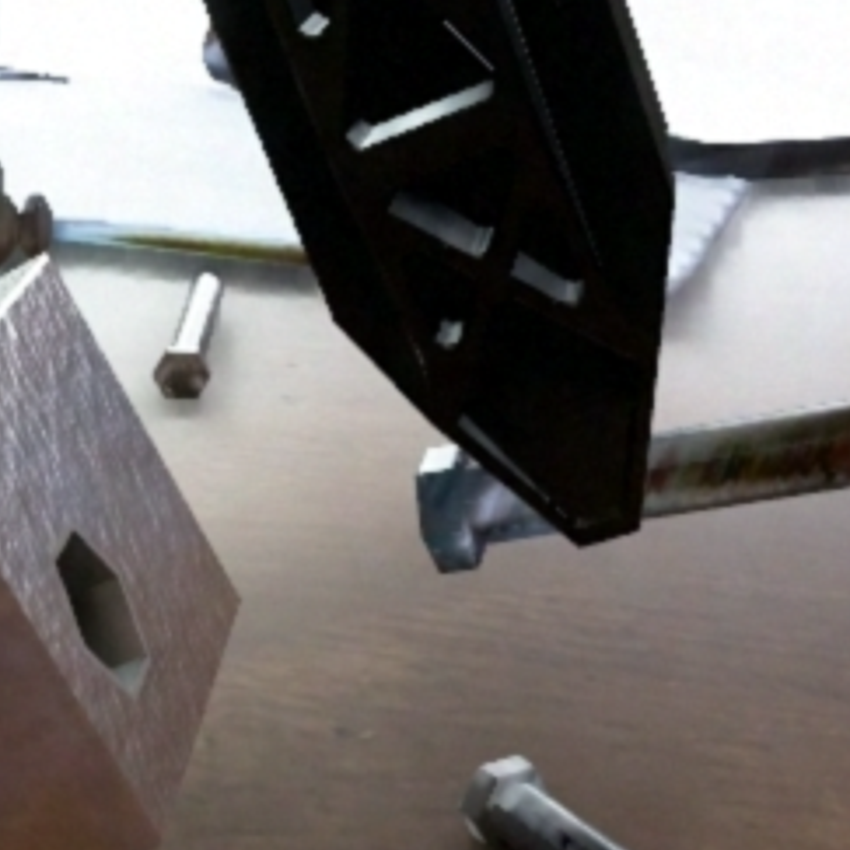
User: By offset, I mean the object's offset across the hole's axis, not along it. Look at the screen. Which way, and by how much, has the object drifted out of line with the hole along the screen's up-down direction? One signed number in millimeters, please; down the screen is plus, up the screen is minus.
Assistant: +4.1 mm
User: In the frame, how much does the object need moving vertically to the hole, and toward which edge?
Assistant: 4.1 mm, toward the top edge
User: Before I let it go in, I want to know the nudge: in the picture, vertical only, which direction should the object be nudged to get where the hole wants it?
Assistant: Up
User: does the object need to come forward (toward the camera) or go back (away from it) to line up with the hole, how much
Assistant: back, 3.5 mm
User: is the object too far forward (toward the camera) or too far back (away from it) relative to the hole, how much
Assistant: too far forward, 3.5 mm
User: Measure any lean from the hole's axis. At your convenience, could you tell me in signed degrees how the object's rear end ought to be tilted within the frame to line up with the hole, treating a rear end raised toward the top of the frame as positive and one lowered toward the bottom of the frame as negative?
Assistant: +14°
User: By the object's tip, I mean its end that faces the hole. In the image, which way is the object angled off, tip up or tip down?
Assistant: Tip up
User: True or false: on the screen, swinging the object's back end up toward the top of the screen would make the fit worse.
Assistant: False
